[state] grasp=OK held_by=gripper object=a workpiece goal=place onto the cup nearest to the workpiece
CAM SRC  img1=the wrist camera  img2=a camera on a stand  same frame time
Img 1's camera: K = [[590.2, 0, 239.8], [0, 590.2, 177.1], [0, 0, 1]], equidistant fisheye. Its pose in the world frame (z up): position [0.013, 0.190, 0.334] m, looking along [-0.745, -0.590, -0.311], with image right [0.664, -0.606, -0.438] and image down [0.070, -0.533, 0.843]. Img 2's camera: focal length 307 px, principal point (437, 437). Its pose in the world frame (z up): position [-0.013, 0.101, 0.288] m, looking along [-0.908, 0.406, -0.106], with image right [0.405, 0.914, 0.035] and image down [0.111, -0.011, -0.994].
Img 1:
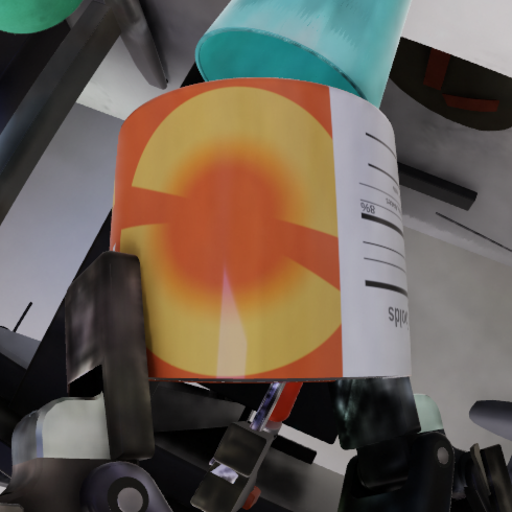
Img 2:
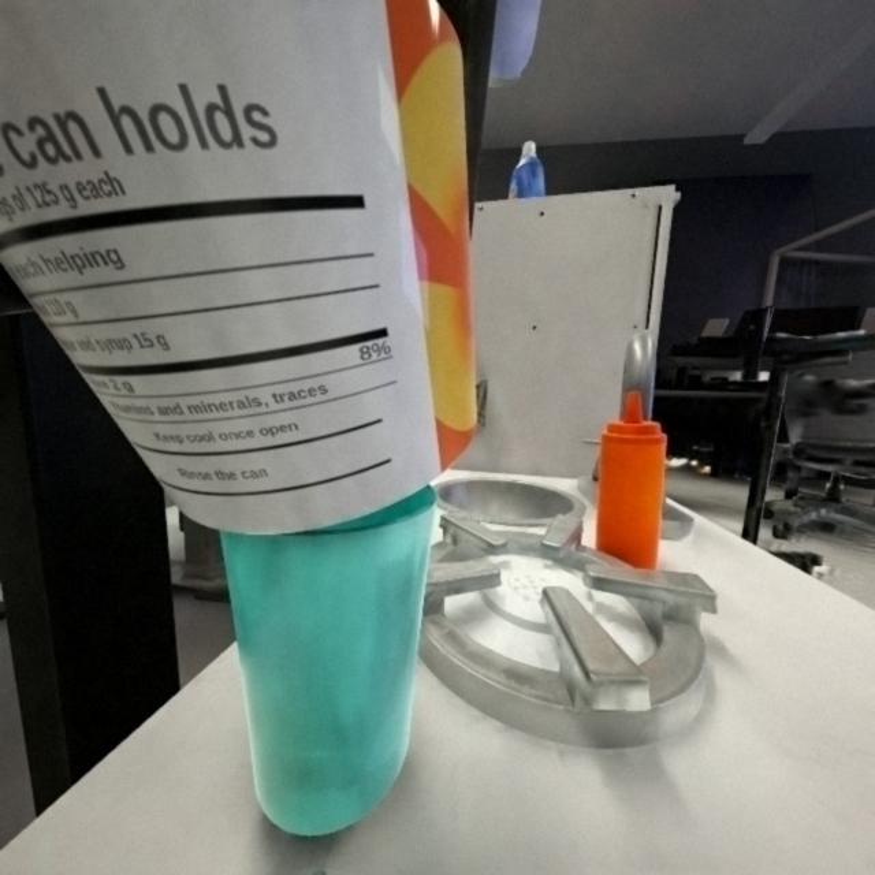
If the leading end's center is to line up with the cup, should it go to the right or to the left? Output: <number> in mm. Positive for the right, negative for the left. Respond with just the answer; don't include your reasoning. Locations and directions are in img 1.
-0.2
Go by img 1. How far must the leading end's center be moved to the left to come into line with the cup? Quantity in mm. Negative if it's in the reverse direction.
+0.2
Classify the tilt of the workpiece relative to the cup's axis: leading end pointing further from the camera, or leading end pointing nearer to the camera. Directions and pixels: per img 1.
Further
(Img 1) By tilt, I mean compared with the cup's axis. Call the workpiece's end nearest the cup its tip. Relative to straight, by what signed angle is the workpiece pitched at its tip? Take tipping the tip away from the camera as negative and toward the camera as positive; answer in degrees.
-5°
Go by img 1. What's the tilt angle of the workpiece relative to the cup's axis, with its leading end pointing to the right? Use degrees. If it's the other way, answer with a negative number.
-25
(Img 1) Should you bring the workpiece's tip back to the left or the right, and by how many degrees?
The right, 25°
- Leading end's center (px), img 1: (256, 143)
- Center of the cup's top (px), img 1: (280, 94)
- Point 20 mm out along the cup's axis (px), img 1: (245, 161)
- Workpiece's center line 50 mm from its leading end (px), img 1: (257, 358)
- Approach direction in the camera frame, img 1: [0.44, -0.84, 0.31]
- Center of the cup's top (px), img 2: (338, 491)
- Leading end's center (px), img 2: (339, 430)
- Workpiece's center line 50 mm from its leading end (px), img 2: (254, 150)
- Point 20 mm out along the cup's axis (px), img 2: (338, 409)
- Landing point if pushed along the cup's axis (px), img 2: (339, 491)
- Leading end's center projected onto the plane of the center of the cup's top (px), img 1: (282, 93)
